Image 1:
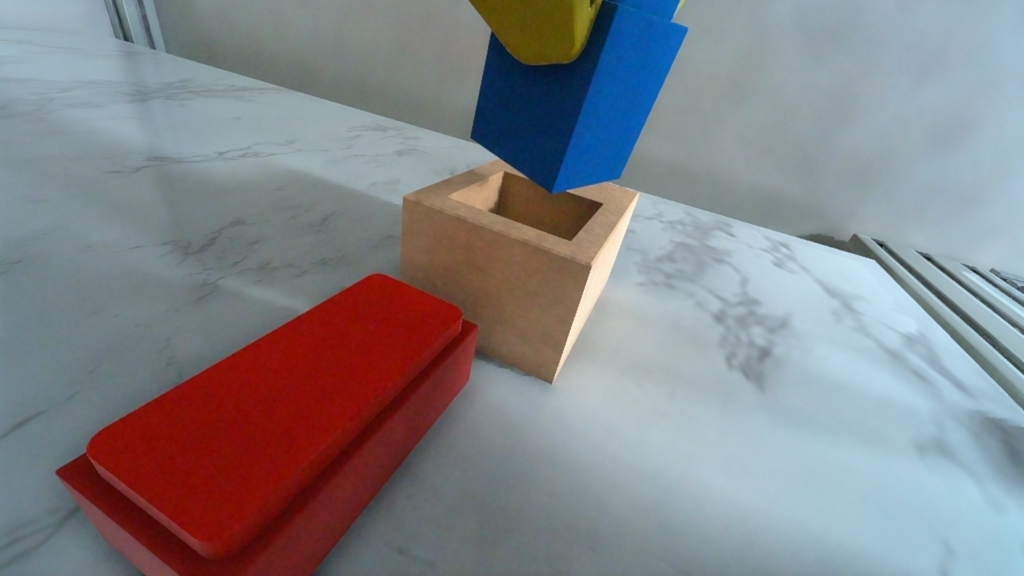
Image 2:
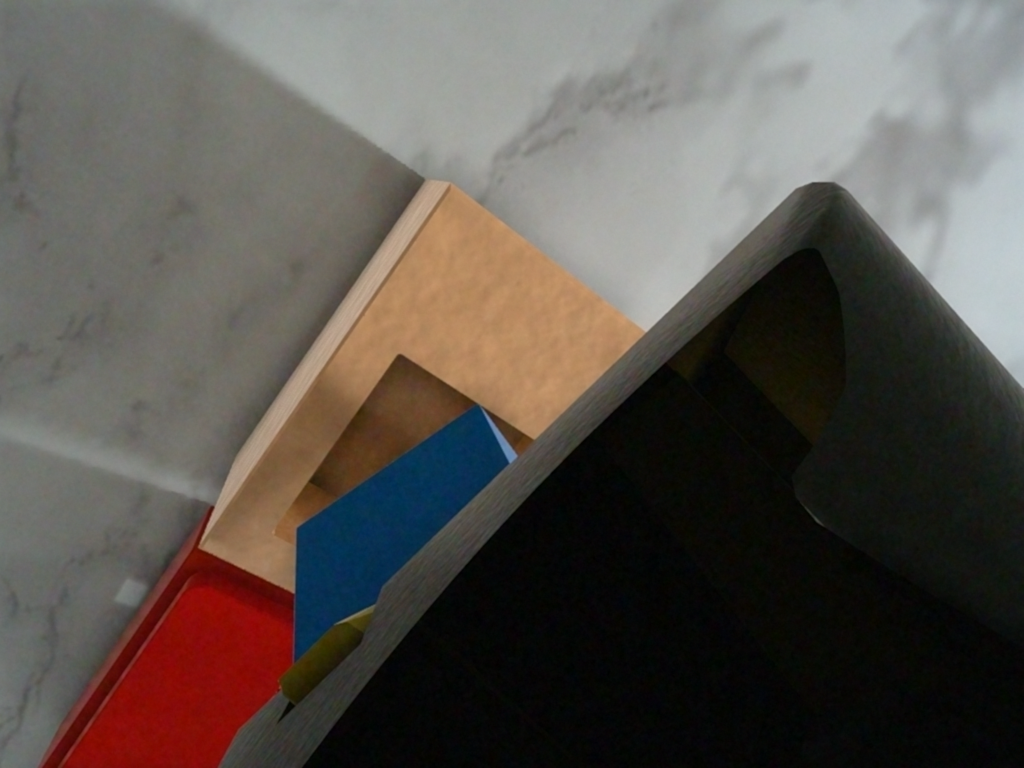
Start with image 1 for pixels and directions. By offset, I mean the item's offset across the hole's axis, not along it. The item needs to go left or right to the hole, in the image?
Left

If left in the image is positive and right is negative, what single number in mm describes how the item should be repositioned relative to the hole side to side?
+1.6 mm

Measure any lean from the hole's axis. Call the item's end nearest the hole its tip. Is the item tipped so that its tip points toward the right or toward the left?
Its tip points toward the left.

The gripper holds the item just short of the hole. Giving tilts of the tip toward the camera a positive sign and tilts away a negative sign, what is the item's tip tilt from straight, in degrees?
-6°

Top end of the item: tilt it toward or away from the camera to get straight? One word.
away

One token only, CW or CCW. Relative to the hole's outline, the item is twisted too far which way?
CW
